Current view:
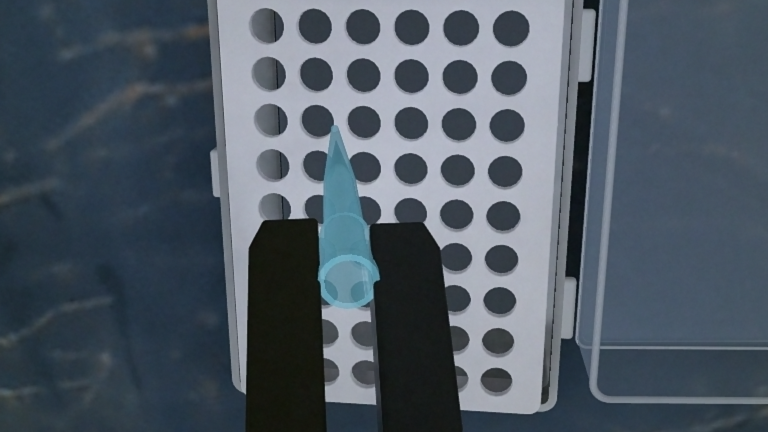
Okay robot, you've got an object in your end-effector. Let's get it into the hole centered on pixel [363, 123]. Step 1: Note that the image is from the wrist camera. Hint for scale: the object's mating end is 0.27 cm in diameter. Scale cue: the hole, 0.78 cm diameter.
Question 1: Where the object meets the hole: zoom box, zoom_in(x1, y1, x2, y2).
zoom_in(280, 70, 430, 220)
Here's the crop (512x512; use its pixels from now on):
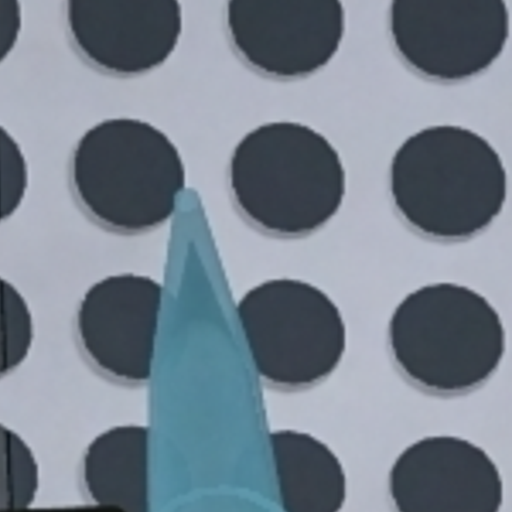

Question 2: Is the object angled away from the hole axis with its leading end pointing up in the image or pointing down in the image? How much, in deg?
up, 5.9°

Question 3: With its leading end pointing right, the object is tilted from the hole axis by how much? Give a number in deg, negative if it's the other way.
-11.7

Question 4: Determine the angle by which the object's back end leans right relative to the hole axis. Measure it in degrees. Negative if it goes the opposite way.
11.7

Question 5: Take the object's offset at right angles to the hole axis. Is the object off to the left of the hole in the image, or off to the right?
It's off to the left.
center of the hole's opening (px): (284, 181)
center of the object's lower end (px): (187, 199)
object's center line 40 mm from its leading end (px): (210, 450)
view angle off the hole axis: 15.5°
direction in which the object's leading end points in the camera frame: [-0.08, -0.42, 0.90]
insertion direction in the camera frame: [0.12, -0.32, 0.94]
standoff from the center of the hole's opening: 3.8 mm
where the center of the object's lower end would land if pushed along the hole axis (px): (197, 185)
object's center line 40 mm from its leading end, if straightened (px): (52, 375)
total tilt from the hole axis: 13.1°
